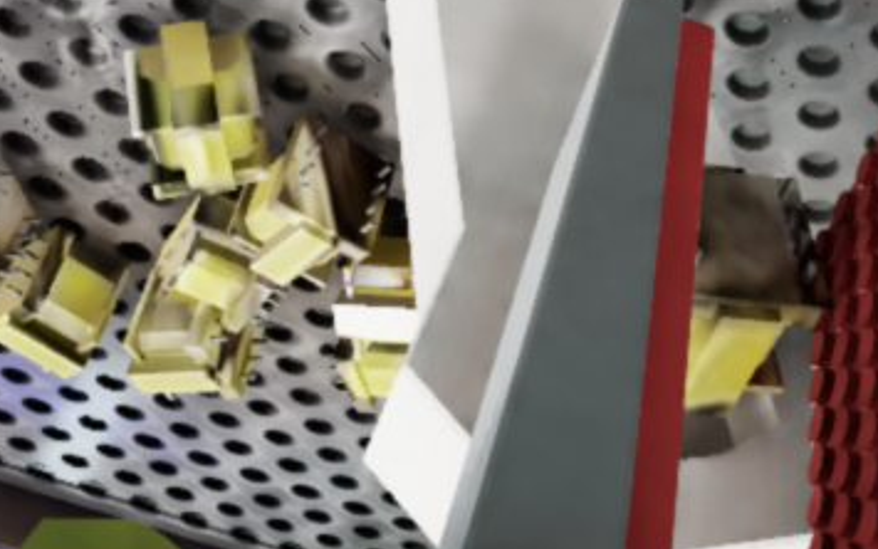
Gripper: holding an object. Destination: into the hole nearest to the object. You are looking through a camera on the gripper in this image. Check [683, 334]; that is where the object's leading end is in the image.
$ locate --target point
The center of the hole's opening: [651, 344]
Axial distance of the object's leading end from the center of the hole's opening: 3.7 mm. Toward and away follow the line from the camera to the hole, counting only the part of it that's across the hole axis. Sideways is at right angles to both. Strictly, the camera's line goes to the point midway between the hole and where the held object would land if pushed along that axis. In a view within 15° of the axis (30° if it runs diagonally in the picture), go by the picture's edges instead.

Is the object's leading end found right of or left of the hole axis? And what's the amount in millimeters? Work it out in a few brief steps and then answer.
Leading end at [683, 334], hole at [651, 344]
Gap along the axis ≈ 3.7 mm
Pushed straight in, it lands at [670, 354]
Its miss has a component of 21.1 px right
Scale that way ≈ 10.85 px/mm
Offset = 21.1 / 10.85 = 1.9 mm
So: Right, 1.9 mm
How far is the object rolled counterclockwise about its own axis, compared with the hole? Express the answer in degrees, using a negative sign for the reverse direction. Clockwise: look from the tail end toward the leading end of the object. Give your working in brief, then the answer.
Across its leading end, its midline runs from [603, 327] to [760, 341]
Matched to the hole, that would run from [606, 338] to [756, 331]
So it's rolled about 10° clockwise
So: -10
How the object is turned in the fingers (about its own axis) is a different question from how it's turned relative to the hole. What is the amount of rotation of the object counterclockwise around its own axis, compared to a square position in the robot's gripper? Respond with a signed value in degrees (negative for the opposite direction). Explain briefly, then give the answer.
Across its leading end, its midline runs from [603, 327] to [760, 341]
Square in the fingers, that would run from [603, 313] to [761, 356]
So it's rolled about 13° counterclockwise
So: 13
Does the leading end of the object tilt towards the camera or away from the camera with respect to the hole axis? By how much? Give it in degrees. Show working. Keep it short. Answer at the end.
If it were straight, the object would be seen about 36° from end-on
It's seen about 44° from end-on
Its tail end leans 44 - 36 = 8° away from the camera, so its leading end points towards the camera
So: Towards, 8°
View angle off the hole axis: 35°
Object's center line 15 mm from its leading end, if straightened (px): [741, 247]
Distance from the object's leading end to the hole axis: 2.0 mm
